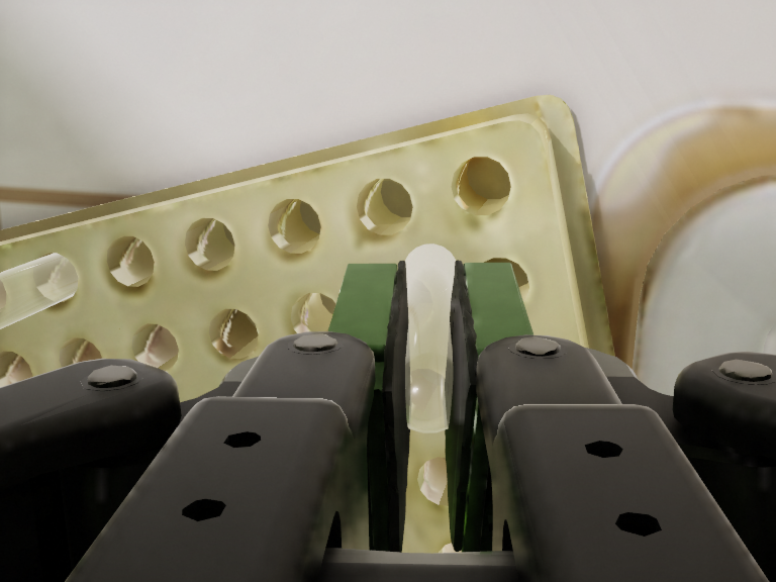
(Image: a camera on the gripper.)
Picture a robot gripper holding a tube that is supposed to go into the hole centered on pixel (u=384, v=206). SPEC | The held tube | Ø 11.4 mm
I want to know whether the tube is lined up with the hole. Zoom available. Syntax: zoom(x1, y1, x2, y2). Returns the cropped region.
zoom(280, 140, 550, 410)
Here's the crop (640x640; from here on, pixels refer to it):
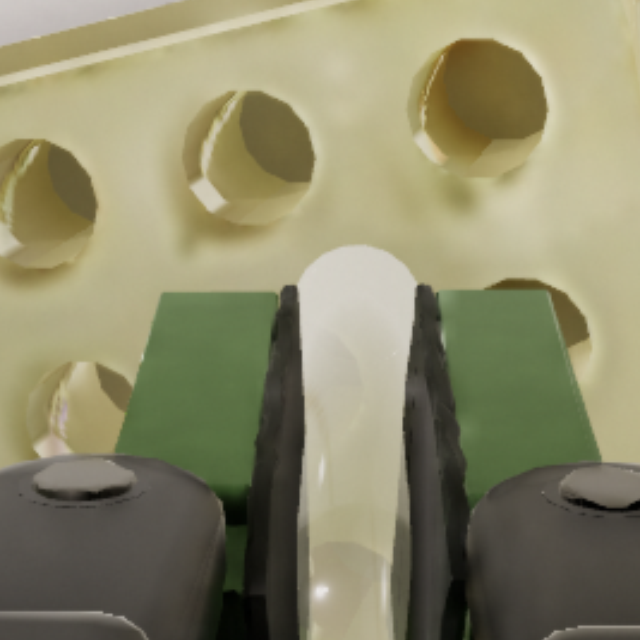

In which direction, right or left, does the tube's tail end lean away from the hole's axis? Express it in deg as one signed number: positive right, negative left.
11

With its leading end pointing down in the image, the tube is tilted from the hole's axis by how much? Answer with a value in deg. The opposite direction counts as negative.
0

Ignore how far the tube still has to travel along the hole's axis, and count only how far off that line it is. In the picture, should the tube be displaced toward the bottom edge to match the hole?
No

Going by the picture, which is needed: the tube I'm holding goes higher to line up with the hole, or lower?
higher
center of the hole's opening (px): [248, 157]
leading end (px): [357, 306]
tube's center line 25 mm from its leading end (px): [355, 387]
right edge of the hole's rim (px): [315, 160]
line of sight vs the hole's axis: 17°
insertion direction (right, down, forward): [0.24, -0.26, 0.94]
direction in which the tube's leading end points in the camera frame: [0.05, -0.27, 0.96]
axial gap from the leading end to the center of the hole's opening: 3.6 mm
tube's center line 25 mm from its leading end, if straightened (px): [294, 382]
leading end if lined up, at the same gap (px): [238, 164]
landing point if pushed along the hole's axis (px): [364, 297]
